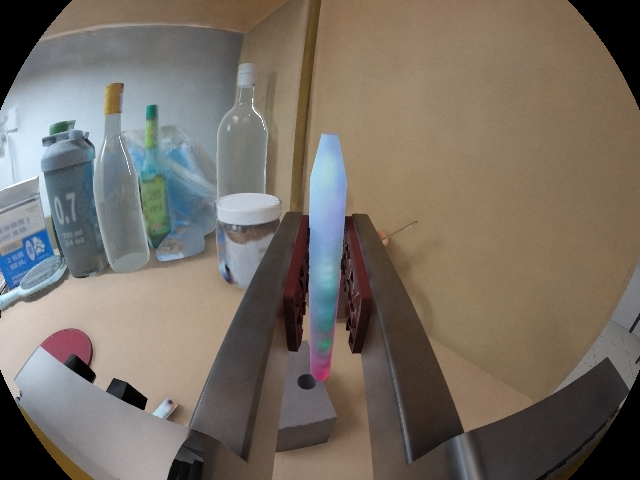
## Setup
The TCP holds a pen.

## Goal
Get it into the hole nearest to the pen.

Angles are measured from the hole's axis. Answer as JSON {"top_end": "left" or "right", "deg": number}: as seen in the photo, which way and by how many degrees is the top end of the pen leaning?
{"top_end": "left", "deg": 3.3}
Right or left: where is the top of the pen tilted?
left
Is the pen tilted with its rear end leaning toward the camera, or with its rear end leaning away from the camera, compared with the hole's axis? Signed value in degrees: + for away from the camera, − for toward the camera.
-8.7
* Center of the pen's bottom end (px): (320, 375)
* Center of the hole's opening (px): (307, 381)
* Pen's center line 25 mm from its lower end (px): (321, 355)
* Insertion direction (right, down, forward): [-0.09, 0.91, 0.40]
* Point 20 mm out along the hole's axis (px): (309, 363)
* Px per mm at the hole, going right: 1.7
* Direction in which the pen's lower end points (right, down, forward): [-0.02, 0.85, 0.53]
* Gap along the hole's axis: 8.4 mm
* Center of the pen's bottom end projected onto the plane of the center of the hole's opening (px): (318, 382)
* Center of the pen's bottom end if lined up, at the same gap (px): (307, 374)
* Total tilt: 9.3°
